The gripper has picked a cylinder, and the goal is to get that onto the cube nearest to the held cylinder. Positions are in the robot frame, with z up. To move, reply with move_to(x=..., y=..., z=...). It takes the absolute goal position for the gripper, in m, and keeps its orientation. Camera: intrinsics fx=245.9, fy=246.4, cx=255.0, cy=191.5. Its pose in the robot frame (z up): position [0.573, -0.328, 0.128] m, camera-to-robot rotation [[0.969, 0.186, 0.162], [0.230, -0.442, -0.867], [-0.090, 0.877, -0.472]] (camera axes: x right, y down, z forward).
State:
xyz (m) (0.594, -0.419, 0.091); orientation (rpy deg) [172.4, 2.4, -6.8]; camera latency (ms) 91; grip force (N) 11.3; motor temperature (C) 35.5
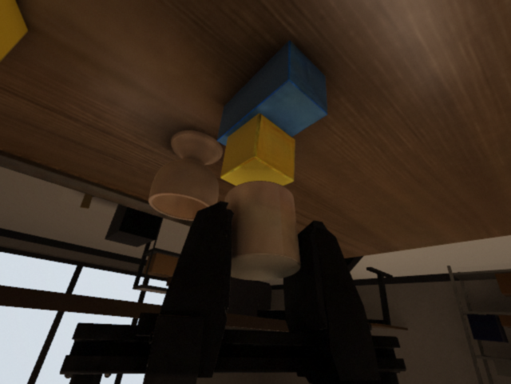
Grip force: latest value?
11.3 N
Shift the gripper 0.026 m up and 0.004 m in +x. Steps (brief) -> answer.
Now at (0.594, -0.419, 0.091)
Move by (0.004, 0.000, 0.026)
x: 0.594 + 0.004 = 0.598
y: -0.419 + 0.000 = -0.419
z: 0.091 + 0.026 = 0.117
Final answer: move_to(x=0.598, y=-0.419, z=0.117)
